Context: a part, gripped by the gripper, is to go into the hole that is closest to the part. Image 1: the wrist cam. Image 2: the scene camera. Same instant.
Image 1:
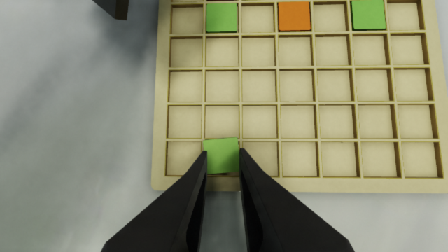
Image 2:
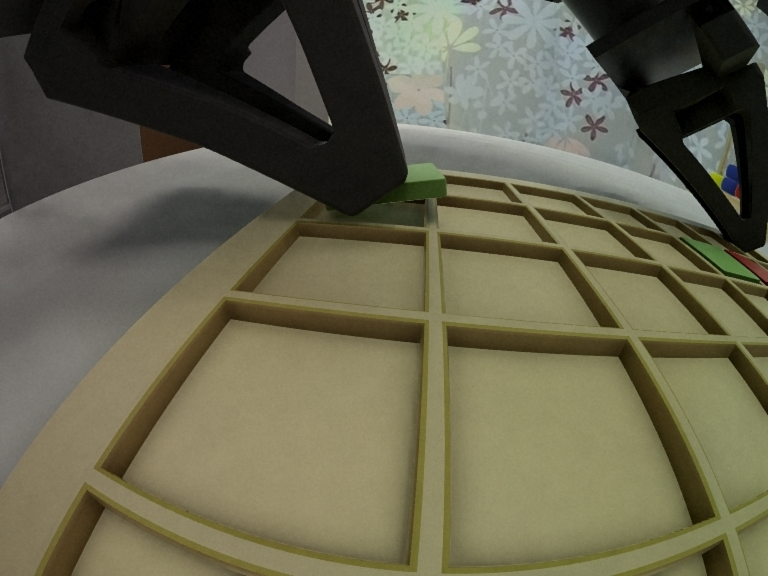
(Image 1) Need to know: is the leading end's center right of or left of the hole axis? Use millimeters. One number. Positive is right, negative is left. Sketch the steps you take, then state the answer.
Leading end at [222, 154], hole at [221, 158]
Gap along the axis ≈ 3.3 mm
Pushed straight in, it lands at [222, 154]
Its miss has a component of 0.6 px right
Scale that way ≈ 1.32 px/mm
Offset = 0.6 / 1.32 = 0.5 mm
=> +0.5
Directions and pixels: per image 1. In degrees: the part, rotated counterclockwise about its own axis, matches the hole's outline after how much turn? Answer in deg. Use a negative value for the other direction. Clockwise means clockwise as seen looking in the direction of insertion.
-5
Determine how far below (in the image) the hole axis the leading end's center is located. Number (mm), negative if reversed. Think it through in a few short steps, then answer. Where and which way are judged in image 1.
Leading end at [222, 154], hole at [221, 158]
Gap along the axis ≈ 3.3 mm
Pushed straight in, it lands at [222, 154]
Its miss has a component of 4.6 px up in the image
Scale that way ≈ 1.34 px/mm
Offset = 4.6 / 1.34 = 3.4 mm
=> -3.4
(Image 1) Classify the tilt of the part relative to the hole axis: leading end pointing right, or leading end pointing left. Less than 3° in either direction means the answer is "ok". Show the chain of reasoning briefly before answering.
Leading end at [222, 154]
10 mm back along its center line: [221, 158]
If it were straight, that would be at [221, 155]
The difference has a component of 0.4 px left
At about 1.48 px/mm, that's 0.4 / 1.48 = 0.3 mm
Its tail end leans asin(0.3 / 10) = 2° that way, so its leading end points right
=> ok
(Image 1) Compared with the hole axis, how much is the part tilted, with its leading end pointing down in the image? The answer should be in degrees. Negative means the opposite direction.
-10
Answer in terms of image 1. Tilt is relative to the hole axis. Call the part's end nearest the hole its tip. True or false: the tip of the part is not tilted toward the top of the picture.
False
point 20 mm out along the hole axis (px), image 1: [220, 162]
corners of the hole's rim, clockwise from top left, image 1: [204, 141], [239, 141], [239, 176], [203, 176]
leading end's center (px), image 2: [386, 190]
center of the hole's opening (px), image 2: [372, 202]
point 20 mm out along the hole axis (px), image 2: [375, 119]
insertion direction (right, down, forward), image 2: [-0.04, 0.85, 0.52]
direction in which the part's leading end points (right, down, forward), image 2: [0.13, 0.87, 0.47]
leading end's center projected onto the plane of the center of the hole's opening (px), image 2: [386, 204]
